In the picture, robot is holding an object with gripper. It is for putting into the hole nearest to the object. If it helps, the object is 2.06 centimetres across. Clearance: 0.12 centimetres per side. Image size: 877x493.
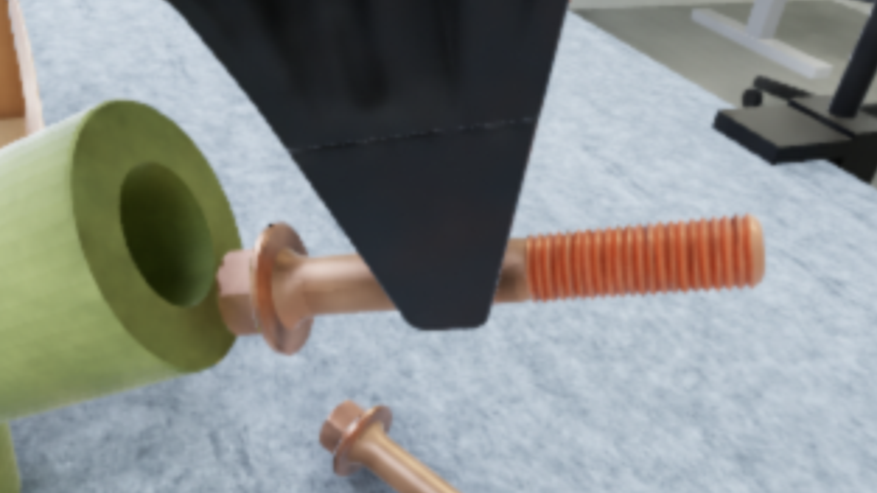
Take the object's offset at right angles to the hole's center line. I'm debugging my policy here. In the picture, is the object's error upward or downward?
Downward

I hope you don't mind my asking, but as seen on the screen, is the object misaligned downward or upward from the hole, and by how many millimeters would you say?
Downward, 11.9 mm

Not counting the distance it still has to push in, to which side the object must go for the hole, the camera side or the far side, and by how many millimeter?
To the camera side, 6.4 mm.

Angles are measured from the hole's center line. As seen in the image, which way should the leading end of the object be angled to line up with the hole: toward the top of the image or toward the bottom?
bottom

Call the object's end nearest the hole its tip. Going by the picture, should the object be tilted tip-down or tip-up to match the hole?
tip-down
